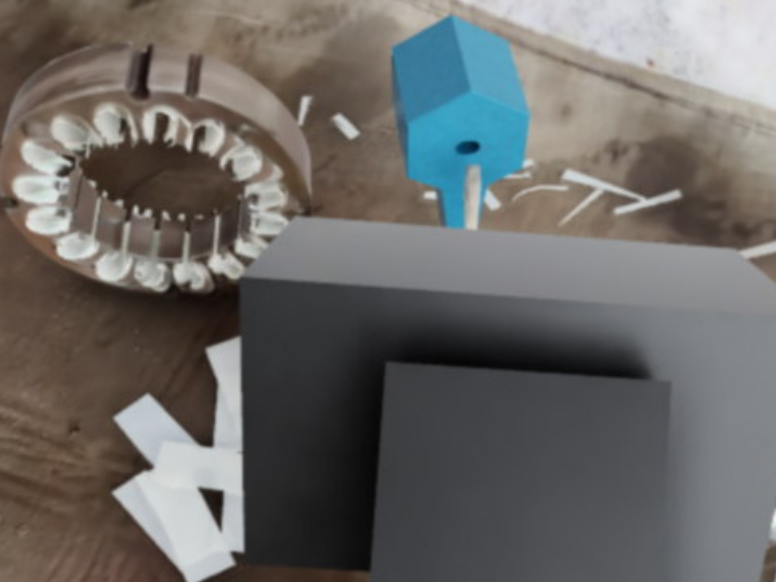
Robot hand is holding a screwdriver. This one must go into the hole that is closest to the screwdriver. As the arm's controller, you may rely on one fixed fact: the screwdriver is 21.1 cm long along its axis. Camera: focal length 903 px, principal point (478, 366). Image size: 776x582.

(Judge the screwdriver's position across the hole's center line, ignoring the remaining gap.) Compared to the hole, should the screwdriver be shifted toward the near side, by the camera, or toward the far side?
Toward the far side, 2.1 mm.

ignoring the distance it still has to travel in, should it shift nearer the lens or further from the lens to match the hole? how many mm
further from the lens, 2.1 mm

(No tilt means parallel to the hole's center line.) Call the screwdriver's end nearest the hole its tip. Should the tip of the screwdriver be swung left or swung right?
It should be swung left.
